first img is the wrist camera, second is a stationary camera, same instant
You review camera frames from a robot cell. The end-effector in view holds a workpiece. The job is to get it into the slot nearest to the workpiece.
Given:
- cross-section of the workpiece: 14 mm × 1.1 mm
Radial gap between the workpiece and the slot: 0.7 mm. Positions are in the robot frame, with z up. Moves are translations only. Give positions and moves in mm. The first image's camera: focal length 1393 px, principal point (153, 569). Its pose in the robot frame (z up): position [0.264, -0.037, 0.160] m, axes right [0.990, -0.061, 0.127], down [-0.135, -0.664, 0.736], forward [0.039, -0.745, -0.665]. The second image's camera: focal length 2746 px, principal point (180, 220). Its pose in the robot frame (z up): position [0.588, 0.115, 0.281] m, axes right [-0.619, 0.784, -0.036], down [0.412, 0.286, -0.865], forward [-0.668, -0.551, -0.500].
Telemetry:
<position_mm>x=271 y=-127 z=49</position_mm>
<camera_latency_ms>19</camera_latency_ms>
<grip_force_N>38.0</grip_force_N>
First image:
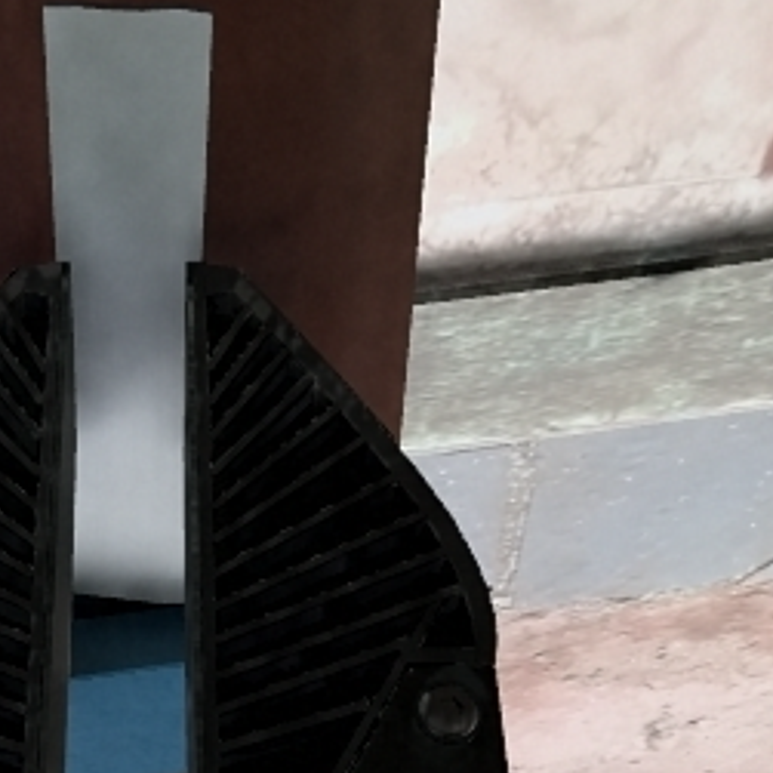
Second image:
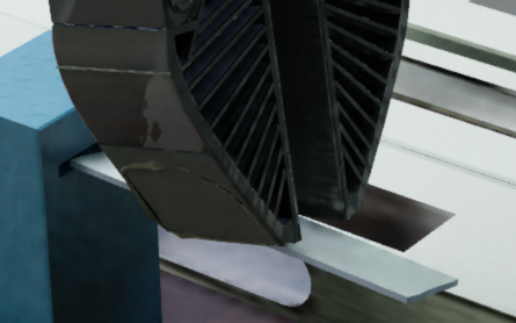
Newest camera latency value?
19 ms

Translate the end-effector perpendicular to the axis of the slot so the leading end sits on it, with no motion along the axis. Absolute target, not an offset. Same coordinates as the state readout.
x=271 y=-127 z=49
